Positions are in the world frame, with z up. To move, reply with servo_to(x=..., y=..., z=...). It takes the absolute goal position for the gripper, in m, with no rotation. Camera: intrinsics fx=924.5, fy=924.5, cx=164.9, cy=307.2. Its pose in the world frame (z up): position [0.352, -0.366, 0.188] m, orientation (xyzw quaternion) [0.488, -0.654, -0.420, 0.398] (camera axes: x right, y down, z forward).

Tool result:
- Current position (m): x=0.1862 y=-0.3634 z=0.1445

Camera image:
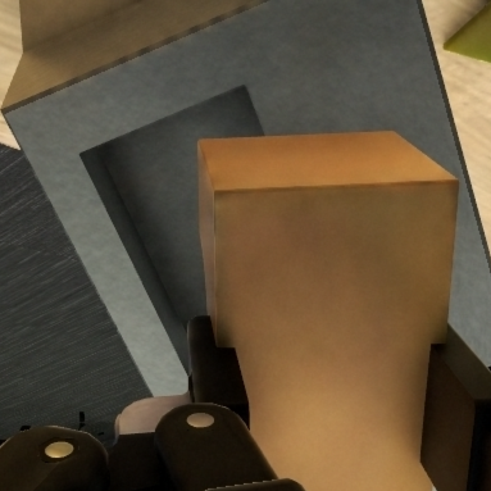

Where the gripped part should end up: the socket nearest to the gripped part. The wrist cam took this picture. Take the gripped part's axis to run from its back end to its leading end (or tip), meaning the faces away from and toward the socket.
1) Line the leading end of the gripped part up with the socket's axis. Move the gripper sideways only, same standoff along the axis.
servo_to(x=0.1852, y=-0.3515, z=0.1465)

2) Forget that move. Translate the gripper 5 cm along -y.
servo_to(x=0.1862, y=-0.4134, z=0.1445)
